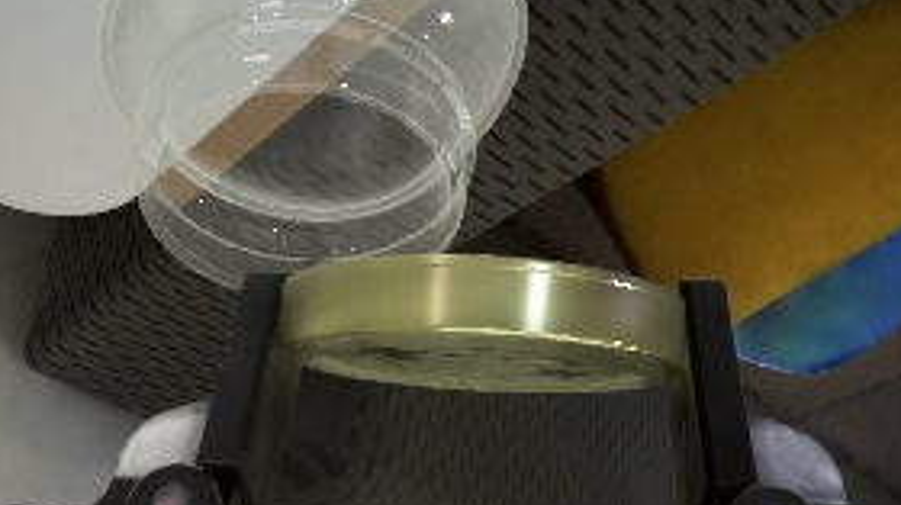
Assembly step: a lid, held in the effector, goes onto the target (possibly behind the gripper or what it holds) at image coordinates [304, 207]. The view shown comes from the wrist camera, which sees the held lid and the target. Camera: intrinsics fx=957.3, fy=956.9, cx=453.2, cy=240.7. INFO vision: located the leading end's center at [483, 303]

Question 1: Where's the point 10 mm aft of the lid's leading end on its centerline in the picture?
[480, 364]
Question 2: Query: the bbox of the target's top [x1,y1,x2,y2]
[133, 79, 467, 304]
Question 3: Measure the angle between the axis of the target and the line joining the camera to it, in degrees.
47.7 degrees
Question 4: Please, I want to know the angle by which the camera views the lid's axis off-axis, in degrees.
78.4 degrees
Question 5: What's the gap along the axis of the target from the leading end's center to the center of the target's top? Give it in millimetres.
23.0 mm
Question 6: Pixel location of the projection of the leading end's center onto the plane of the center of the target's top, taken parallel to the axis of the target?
[474, 202]
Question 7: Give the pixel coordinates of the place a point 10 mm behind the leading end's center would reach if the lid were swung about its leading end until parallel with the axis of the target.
[487, 354]
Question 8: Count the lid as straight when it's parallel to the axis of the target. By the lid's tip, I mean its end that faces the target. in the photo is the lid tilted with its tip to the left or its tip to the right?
right
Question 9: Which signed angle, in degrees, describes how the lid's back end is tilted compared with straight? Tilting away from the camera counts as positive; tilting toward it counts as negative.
+25.3°
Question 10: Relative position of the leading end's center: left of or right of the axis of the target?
Right
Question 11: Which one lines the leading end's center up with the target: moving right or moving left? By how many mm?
Left, 30.6 mm
